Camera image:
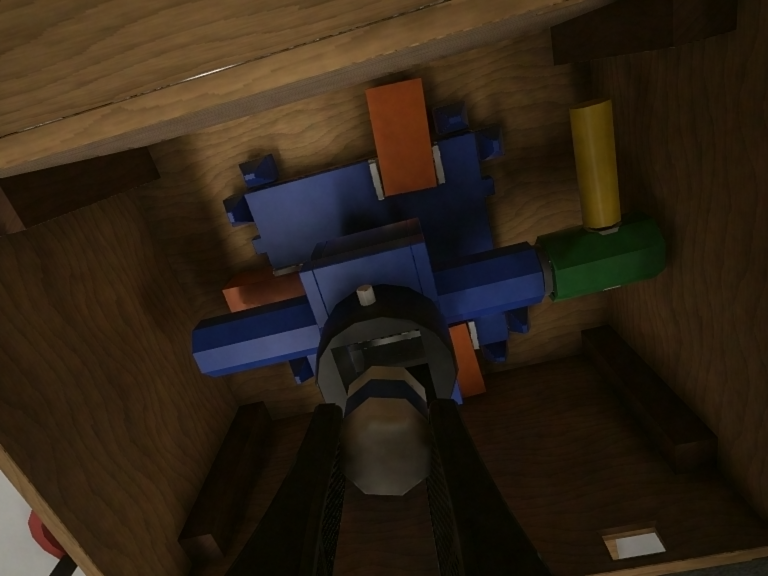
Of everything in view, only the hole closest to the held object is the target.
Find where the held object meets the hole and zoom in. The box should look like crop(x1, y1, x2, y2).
crop(240, 290, 480, 530)
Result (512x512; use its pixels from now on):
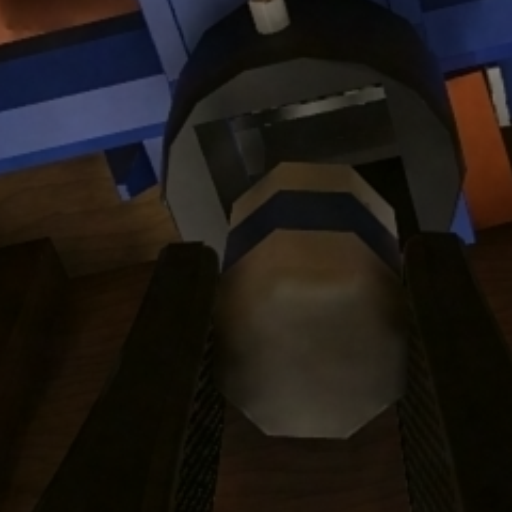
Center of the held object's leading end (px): (312, 228)
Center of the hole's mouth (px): (312, 188)
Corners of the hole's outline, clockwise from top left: (191, 124), (382, 81), (426, 248), (249, 285)
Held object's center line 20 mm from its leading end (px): (311, 312)
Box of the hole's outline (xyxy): [191, 81, 426, 285]
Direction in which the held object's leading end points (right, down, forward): [0.01, -0.27, 0.96]
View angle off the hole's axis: 35°
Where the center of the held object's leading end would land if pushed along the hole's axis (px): (311, 191)
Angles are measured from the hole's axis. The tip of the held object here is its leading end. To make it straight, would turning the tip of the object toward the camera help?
Yes
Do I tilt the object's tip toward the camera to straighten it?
Yes.
